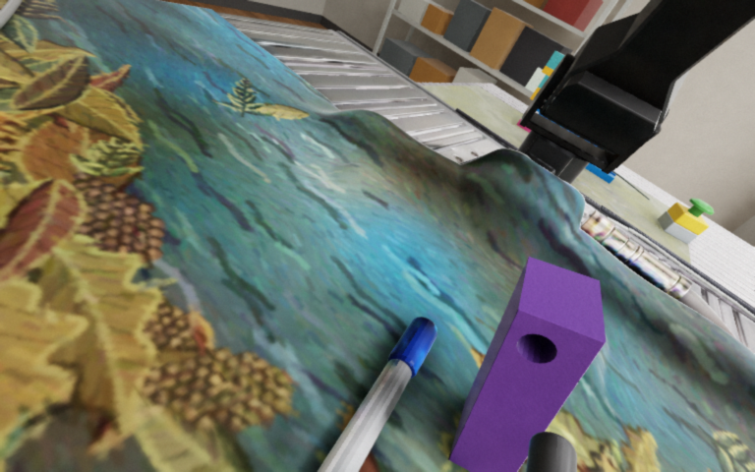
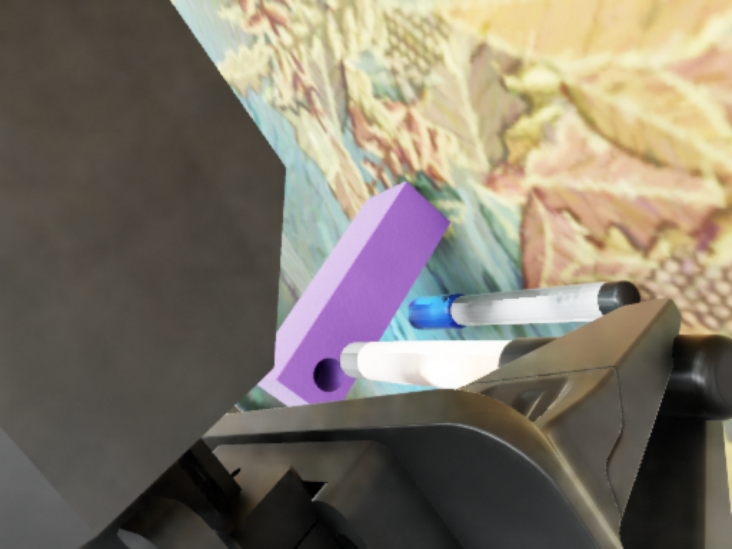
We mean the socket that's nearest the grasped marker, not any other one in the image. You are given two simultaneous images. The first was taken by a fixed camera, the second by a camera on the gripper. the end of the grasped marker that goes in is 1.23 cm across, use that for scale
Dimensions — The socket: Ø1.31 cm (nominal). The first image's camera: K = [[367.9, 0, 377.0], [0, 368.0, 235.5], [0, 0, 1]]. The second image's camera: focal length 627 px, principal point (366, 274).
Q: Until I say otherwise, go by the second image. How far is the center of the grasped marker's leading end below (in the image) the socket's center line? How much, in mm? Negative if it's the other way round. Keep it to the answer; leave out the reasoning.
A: -5.7

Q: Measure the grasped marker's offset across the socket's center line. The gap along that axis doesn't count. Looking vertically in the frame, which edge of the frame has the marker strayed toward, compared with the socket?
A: The top edge

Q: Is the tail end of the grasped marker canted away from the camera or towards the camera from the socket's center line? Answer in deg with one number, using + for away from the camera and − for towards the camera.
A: 0

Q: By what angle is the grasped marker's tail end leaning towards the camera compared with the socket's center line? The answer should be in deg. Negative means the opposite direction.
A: 0

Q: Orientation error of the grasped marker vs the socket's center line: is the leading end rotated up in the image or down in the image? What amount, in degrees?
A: up, 1°

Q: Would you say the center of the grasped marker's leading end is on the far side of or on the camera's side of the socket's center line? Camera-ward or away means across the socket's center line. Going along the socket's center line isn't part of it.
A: camera's side

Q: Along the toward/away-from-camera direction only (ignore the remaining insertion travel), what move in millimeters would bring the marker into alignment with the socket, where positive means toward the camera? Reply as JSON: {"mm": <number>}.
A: {"mm": -5.5}
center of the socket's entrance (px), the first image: (536, 348)
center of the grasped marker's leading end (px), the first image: (552, 443)
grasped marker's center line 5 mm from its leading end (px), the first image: (551, 459)
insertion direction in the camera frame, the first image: [0.42, -0.44, 0.79]
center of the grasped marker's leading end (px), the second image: (353, 360)
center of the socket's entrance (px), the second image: (329, 374)
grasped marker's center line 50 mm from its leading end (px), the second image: (434, 363)
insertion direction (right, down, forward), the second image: [-0.46, 0.12, 0.88]
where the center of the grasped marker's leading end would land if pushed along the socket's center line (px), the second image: (316, 359)
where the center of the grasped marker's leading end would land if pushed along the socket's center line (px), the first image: (556, 361)
